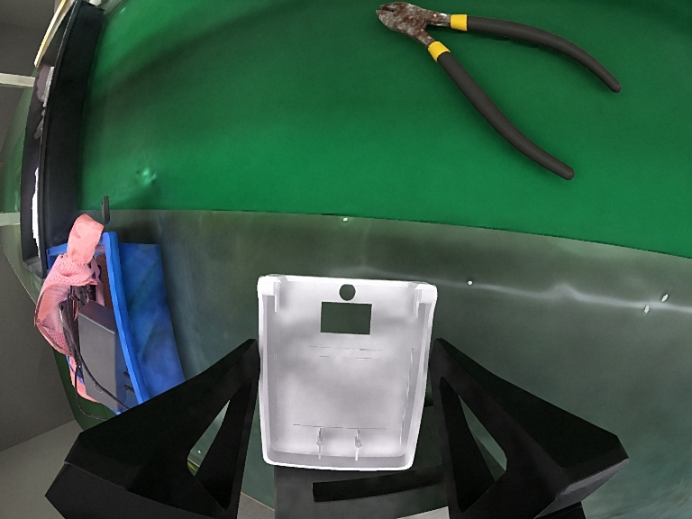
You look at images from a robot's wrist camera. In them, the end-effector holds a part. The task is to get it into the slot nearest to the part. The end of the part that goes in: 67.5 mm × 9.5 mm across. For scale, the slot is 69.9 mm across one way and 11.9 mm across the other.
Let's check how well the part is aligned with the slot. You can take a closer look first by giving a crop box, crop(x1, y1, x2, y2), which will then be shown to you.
crop(130, 129, 520, 519)
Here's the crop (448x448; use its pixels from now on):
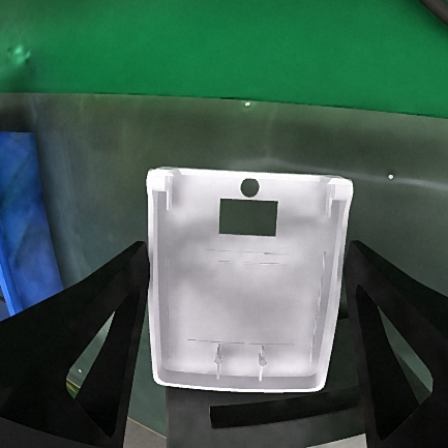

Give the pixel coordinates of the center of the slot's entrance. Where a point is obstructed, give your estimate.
[298, 407]

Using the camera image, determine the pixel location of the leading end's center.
[238, 384]

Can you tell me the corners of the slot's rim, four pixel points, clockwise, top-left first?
[208, 406], [369, 382], [381, 400], [211, 428]

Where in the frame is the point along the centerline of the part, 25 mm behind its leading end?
[241, 336]

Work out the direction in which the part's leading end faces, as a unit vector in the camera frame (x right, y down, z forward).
[-0.05, 1.00, 0.06]

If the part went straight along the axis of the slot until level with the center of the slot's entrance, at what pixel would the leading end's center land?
[238, 392]

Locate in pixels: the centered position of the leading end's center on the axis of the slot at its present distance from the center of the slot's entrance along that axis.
[300, 400]

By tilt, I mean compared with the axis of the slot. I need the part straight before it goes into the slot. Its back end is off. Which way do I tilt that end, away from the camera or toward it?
Toward the camera.

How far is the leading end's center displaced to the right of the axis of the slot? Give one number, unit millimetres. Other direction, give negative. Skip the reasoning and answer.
-25.0

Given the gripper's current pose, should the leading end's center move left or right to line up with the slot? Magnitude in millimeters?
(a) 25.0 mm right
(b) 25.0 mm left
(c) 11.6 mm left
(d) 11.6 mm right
a

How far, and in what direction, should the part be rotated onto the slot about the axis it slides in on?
10 degrees counterclockwise

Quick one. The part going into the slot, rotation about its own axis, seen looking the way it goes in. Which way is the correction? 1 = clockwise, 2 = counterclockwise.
2

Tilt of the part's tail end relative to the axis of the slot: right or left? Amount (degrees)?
1° left

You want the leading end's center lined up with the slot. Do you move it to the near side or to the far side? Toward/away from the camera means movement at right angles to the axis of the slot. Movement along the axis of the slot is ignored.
near side

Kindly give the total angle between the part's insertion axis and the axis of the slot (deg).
6
